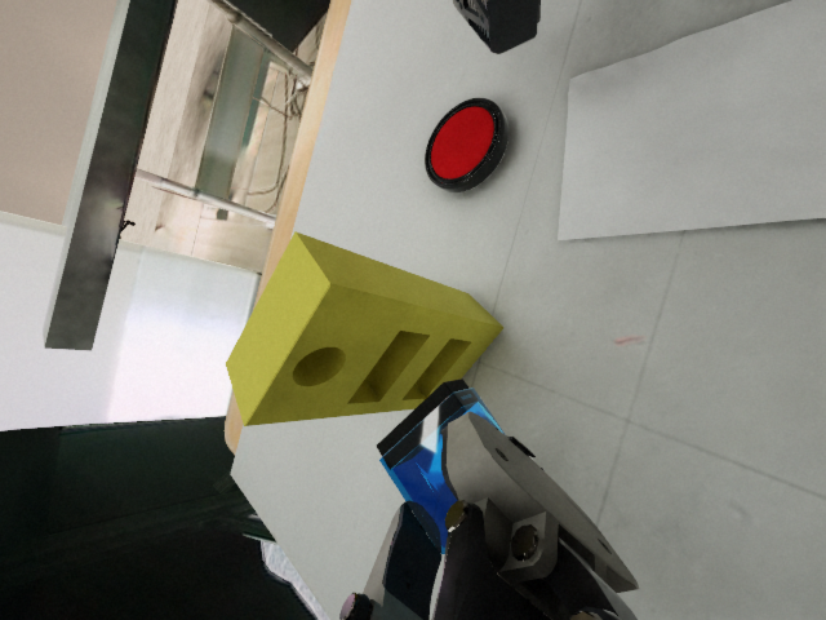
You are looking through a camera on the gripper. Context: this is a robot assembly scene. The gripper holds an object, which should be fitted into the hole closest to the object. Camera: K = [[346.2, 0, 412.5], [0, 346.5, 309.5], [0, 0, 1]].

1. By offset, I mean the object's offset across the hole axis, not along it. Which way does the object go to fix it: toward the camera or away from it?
Away from the camera, 11 mm.
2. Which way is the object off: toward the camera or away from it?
Toward the camera, 11 mm.
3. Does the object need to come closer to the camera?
No.
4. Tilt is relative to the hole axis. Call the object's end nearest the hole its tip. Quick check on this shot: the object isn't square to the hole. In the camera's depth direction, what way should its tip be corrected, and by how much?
Away from the camera, 10.0°
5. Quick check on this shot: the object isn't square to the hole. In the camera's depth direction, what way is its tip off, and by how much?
Toward the camera, 10.0°
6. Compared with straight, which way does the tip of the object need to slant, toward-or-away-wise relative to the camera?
Away from the camera
